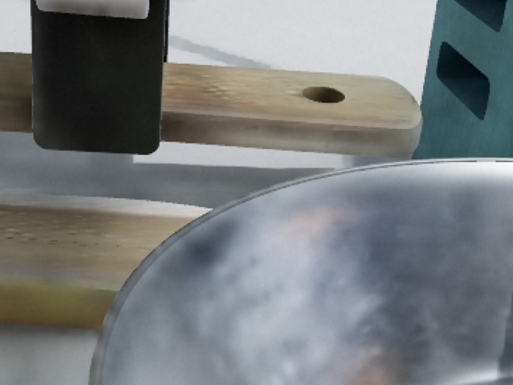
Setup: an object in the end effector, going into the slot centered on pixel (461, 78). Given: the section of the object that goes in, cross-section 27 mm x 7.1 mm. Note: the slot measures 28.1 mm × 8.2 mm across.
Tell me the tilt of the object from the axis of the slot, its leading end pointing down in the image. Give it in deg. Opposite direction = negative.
1
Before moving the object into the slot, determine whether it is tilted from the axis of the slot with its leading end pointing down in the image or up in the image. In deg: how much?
down, 1 deg
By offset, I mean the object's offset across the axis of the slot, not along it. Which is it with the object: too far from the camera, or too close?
Too far from the camera, 3 mm.
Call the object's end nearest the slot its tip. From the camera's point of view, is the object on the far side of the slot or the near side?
The far side
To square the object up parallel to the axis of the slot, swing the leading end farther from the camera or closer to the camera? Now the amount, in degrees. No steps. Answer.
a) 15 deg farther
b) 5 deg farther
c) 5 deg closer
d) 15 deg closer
b
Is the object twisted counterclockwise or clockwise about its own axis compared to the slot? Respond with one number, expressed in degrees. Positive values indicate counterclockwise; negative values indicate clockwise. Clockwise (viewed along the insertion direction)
-4
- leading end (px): (417, 116)
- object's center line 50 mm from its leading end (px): (158, 101)
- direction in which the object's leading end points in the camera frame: [0.99, 0.04, 0.16]
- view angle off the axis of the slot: 68 deg
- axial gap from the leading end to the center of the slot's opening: 8 mm
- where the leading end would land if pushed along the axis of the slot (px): (454, 117)
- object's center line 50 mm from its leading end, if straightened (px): (160, 108)
